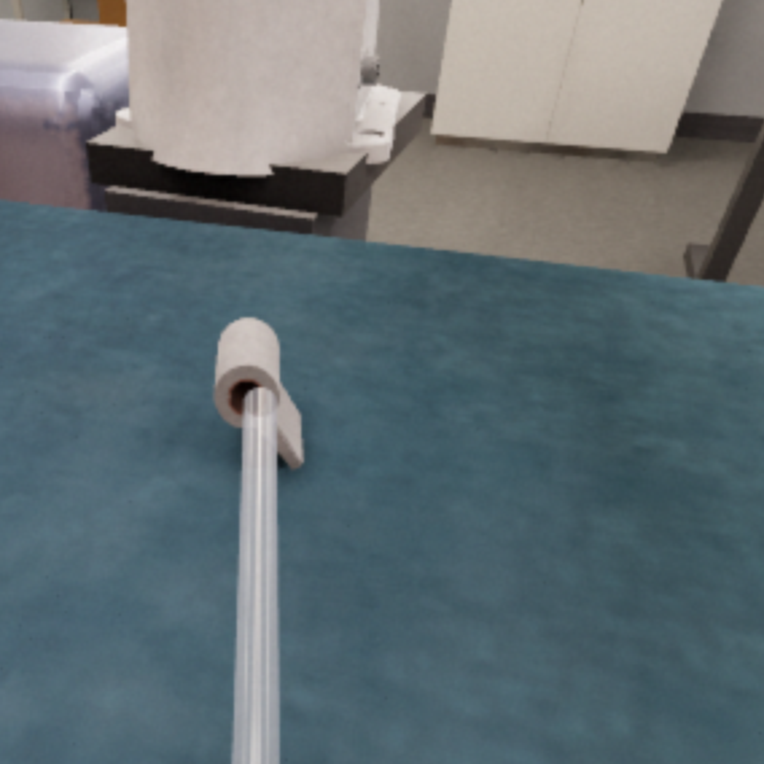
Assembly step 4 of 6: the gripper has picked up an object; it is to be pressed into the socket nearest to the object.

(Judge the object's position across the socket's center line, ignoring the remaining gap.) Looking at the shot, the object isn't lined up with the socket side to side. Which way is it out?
Right
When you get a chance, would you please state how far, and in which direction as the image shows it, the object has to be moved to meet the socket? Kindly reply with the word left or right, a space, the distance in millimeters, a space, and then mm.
left 4.6 mm
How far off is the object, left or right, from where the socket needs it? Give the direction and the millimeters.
4.6 mm right
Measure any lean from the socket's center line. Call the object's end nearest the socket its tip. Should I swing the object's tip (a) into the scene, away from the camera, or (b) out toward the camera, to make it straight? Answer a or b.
a
